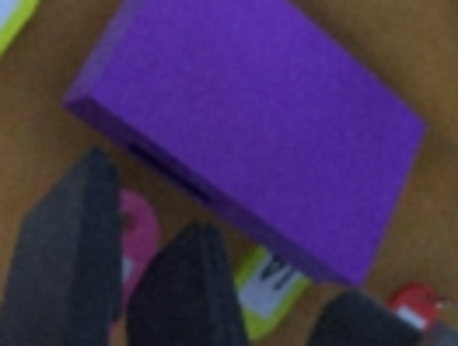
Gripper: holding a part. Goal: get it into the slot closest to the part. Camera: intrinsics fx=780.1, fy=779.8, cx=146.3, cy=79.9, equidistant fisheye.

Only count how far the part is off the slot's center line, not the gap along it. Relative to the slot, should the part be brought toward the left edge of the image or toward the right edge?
It should be brought toward the right edge.
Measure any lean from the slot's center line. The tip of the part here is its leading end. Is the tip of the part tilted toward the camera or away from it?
toward
